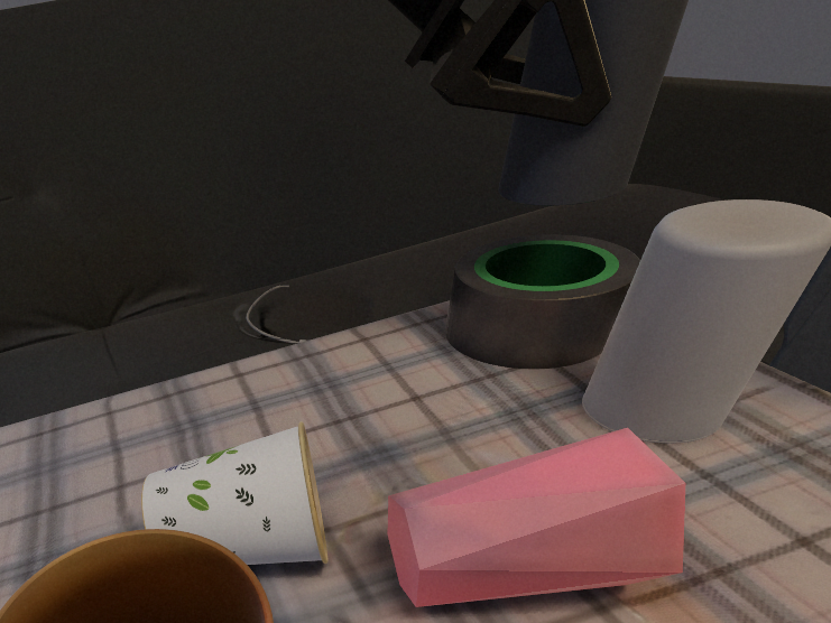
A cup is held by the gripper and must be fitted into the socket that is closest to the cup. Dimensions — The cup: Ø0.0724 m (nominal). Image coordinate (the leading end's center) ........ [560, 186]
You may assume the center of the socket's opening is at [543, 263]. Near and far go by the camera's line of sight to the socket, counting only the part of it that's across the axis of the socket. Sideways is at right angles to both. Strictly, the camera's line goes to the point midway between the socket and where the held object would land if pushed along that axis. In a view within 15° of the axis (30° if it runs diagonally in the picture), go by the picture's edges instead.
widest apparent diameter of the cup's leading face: 130 px
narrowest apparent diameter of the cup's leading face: 37 px
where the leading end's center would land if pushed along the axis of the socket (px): [539, 265]
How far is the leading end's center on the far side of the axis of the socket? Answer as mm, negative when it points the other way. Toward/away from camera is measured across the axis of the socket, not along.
-2
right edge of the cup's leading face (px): [627, 183]
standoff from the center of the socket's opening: 48 mm
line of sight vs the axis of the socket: 69°
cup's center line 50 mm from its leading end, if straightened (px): [587, 84]
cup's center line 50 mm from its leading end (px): [587, 85]
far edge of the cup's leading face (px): [565, 168]
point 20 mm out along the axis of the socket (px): [551, 233]
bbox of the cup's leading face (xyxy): [498, 167, 627, 206]
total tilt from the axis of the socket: 1°
